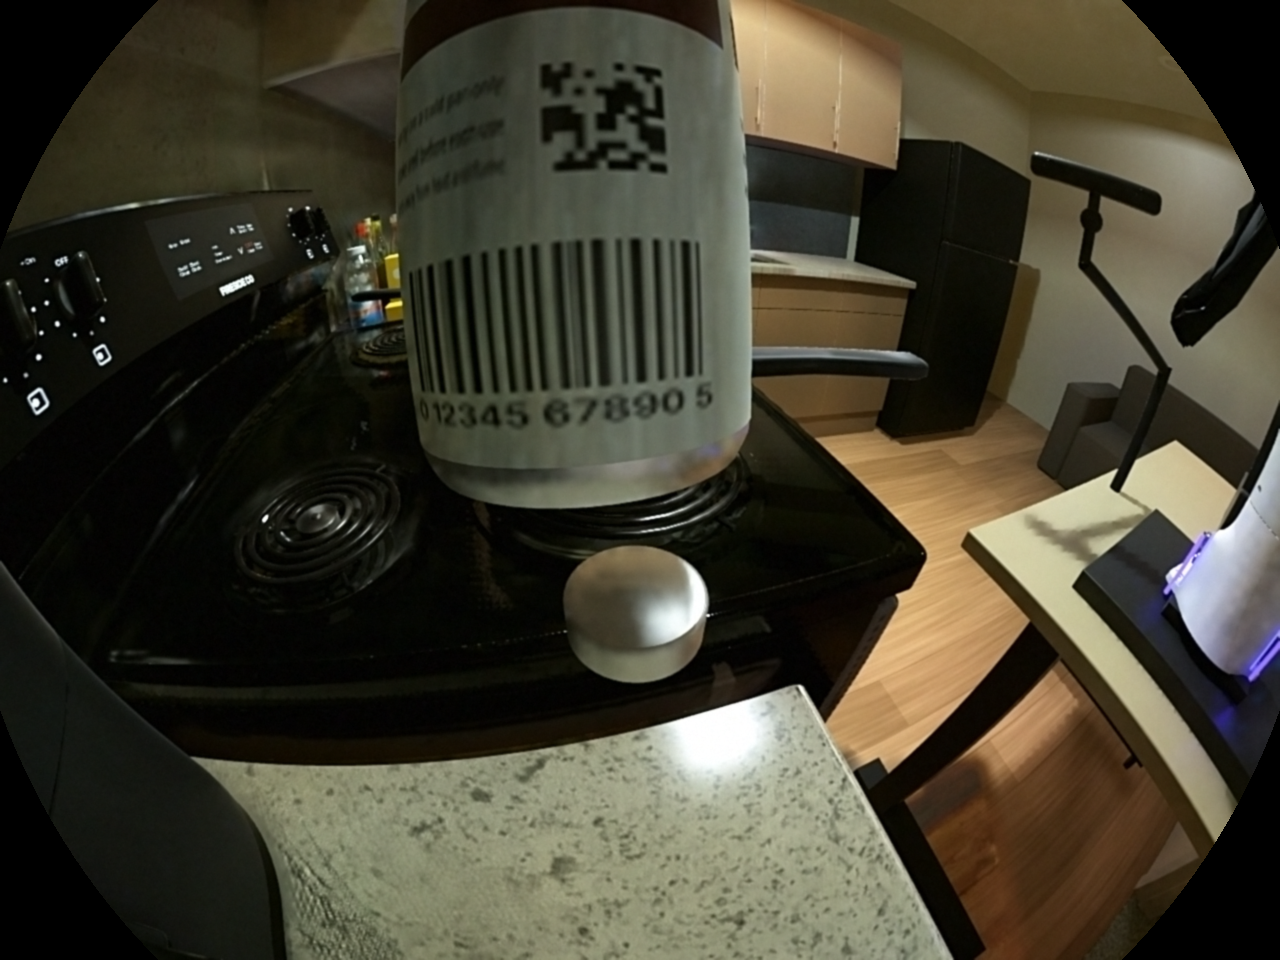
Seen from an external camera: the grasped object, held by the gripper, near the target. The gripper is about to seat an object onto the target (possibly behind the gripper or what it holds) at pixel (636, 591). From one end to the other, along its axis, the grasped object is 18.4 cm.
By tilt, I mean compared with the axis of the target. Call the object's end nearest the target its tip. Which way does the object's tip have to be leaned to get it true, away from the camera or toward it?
Away

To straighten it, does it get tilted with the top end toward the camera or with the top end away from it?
Top toward

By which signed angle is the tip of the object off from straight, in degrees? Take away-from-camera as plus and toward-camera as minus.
-13°

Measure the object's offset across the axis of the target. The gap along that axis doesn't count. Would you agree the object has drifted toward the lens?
No

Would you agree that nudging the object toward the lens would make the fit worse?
No

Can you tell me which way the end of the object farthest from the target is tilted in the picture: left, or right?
Left

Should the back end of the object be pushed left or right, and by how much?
Right, 3°

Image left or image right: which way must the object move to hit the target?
Image right

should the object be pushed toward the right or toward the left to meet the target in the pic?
toward the right
